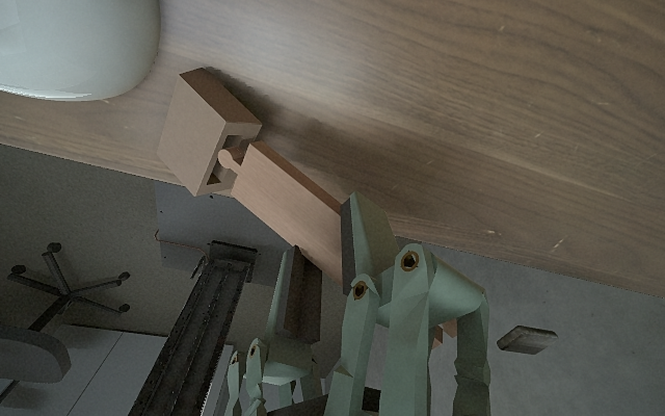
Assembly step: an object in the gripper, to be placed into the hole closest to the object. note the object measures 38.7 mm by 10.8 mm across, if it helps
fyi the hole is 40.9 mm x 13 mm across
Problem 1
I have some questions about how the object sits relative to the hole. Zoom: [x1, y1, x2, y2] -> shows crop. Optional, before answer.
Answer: [170, 70, 410, 310]
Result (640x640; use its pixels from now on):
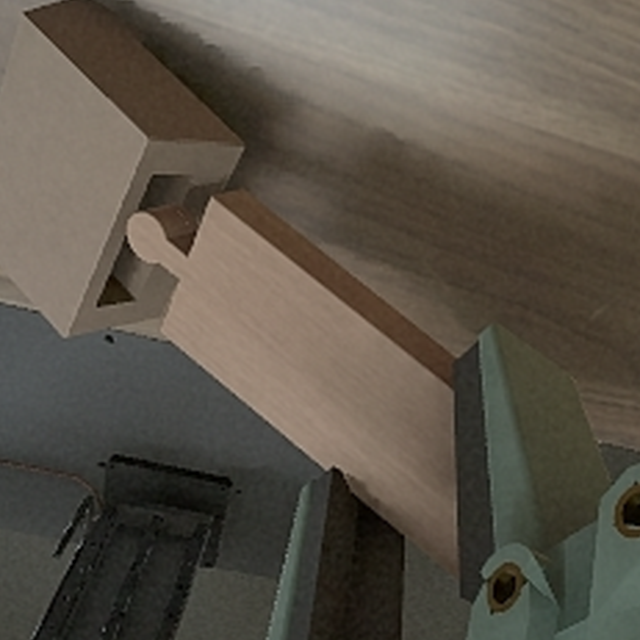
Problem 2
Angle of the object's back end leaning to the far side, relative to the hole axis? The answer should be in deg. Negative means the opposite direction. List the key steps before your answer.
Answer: If it were straight, the object would be seen about 55° from end-on
It's seen about 59° from end-on
Its back end leans 59 - 55 = 4° to the far side, so its leading end points to the near side
=> 4
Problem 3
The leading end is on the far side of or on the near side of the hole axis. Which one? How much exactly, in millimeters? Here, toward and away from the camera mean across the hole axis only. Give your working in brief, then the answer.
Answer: Leading end at [145, 218], hole at [143, 243]
Gap along the axis ≈ 2.7 mm
Pushed straight in, it lands at [137, 210]
Its miss has a component of 28.8 px to the near side
Scale that way ≈ 2.58 px/mm
Offset = 28.8 / 2.58 = 11.2 mm
=> near side, 11.2 mm
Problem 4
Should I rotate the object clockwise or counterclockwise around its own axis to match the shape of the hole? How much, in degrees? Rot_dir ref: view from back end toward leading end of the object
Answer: clockwise, 4°
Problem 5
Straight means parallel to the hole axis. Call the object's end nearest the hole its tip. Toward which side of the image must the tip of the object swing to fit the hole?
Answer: Right
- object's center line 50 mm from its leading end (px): [310, 352]
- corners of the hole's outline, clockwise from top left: [152, 174], [195, 175], [137, 300], [94, 308]
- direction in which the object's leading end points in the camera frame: [-0.78, -0.62, 0.10]
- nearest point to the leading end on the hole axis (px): [150, 250]
